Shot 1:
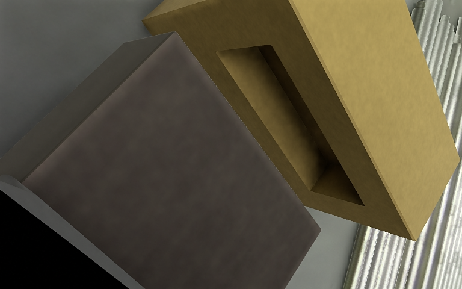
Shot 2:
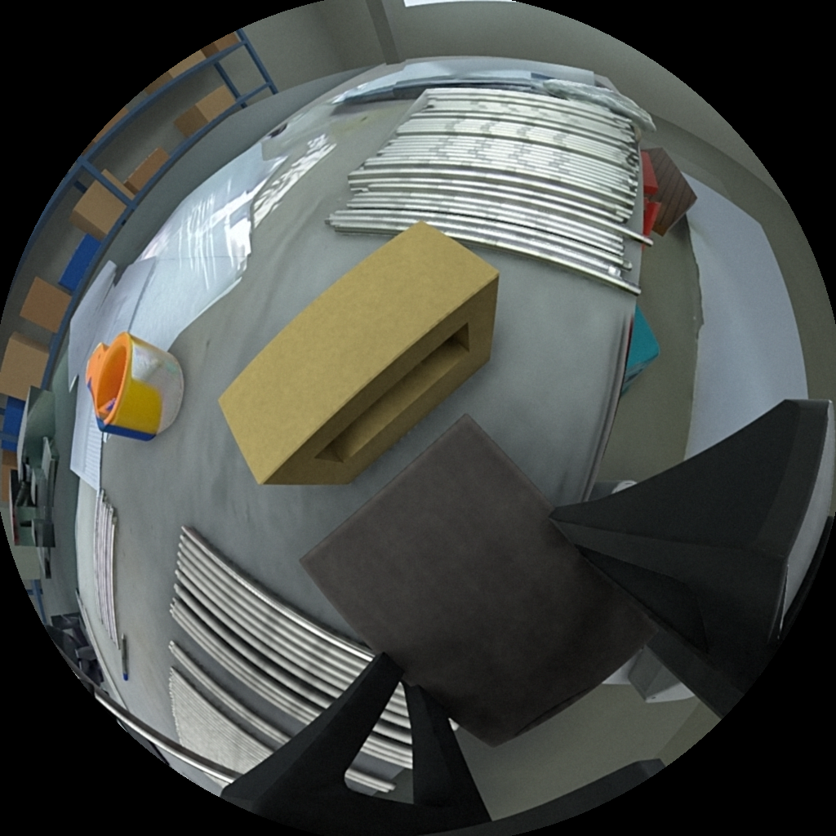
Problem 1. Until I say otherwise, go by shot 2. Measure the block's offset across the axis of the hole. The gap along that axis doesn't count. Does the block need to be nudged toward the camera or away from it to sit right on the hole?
Away from it

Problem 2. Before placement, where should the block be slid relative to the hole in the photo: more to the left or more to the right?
It should be slid more to the right.

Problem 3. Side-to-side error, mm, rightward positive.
-23.8 mm

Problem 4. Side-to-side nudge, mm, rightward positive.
23.8 mm
